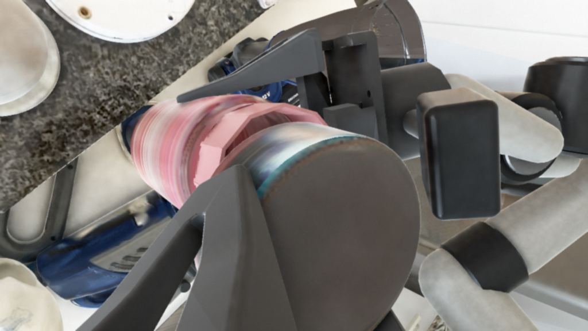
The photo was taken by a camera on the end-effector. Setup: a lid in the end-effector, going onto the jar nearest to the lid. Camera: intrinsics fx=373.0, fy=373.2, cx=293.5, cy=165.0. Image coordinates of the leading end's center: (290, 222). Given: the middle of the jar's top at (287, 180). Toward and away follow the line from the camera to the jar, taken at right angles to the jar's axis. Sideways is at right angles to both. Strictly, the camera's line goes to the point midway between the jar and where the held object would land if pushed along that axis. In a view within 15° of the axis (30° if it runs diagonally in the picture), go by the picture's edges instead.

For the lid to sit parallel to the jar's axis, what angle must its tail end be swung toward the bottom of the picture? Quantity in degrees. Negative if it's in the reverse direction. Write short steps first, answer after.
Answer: Leading end at (290, 222)
20 mm back along its center line: (327, 248)
If it were straight, that would be at (330, 242)
The difference has a component of 6.8 px toward the bottom of the picture
At about 3.69 px/mm, that's 6.8 / 3.69 = 1.8 mm
Its tail end leans asin(1.8 / 20) = 5° that way, so its leading end points toward the top of the picture
Answer: -5
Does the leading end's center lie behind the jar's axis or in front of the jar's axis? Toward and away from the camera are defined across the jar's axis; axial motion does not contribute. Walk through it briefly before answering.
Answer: Leading end at (290, 222), jar at (287, 180)
Gap along the axis ≈ 22.1 mm
Pushed straight on, it lands at (258, 206)
Its miss has a component of 17.2 px toward the viewer
Scale that way ≈ 2.24 px/mm
Offset = 17.2 / 2.24 = 7.7 mm
Answer: In front
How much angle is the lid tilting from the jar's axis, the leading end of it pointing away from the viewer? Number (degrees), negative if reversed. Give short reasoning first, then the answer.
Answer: If it were straight, the lid would be seen about 37° from end-on
It's seen about 37° from end-on
Its tail end leans 37 - 37 = 0°
Answer: 0
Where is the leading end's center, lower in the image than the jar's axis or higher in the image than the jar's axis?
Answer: Lower
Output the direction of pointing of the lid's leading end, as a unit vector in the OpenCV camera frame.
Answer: [-0.50, -0.22, 0.84]
